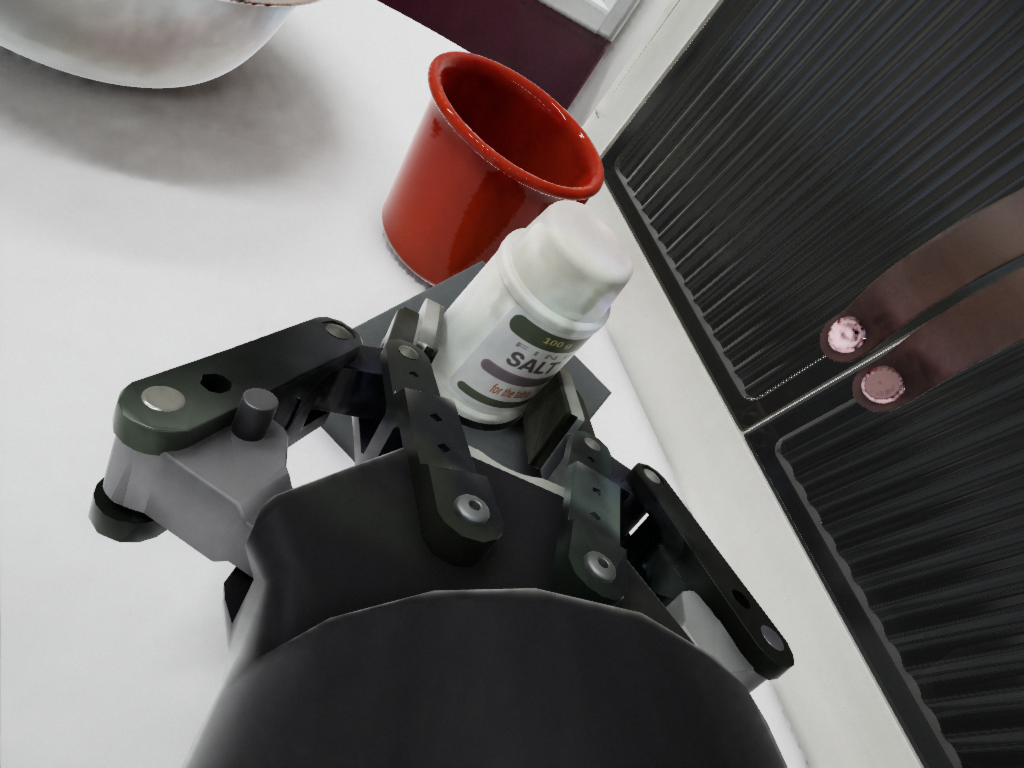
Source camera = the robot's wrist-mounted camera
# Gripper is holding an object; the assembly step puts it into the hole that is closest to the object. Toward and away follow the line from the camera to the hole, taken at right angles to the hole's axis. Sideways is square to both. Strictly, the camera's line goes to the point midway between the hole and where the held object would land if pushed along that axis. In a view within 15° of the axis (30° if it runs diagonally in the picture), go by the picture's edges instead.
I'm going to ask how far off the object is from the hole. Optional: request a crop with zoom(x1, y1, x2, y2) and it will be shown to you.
zoom(290, 120, 640, 470)
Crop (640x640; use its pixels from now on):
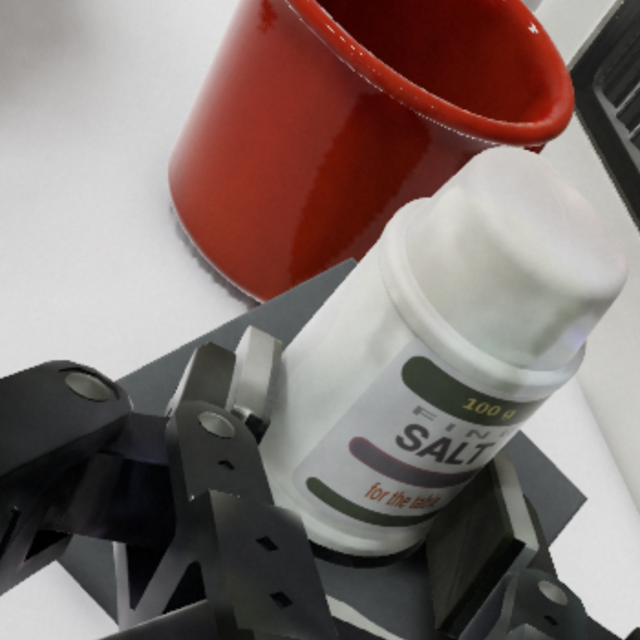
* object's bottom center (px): (340, 456)
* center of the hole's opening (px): (336, 465)
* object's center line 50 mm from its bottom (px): (486, 287)
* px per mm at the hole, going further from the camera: 3.6
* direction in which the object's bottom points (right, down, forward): [-0.51, 0.52, 0.68]
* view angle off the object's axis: 45.3°
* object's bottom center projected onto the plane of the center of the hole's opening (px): (334, 463)
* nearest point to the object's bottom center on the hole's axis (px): (342, 458)

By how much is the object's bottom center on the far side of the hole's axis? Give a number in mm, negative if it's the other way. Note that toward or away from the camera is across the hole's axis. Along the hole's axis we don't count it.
0.0

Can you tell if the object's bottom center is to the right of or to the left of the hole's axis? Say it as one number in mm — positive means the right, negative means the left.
-0.6
